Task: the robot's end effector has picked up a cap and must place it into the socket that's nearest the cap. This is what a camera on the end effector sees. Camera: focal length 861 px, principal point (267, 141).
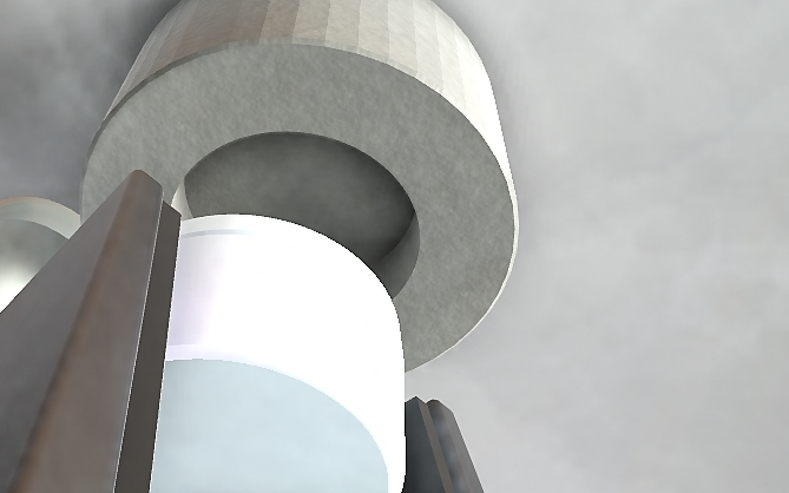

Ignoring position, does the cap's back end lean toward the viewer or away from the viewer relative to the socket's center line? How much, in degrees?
0 degrees
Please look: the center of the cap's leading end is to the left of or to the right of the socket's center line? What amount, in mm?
Left, 4 mm
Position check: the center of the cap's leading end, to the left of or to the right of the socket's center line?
Left
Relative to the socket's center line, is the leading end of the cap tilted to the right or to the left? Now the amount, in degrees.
0 degrees
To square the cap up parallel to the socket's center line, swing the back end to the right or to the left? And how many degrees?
0 degrees
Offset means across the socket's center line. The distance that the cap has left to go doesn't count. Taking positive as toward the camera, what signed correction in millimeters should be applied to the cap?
-7 mm
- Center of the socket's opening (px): (292, 238)
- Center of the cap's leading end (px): (248, 336)
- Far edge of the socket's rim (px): (276, 328)
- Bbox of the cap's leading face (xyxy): [99, 213, 401, 438]
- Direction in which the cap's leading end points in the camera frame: [0.11, -0.52, 0.85]
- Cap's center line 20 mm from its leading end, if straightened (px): (222, 474)
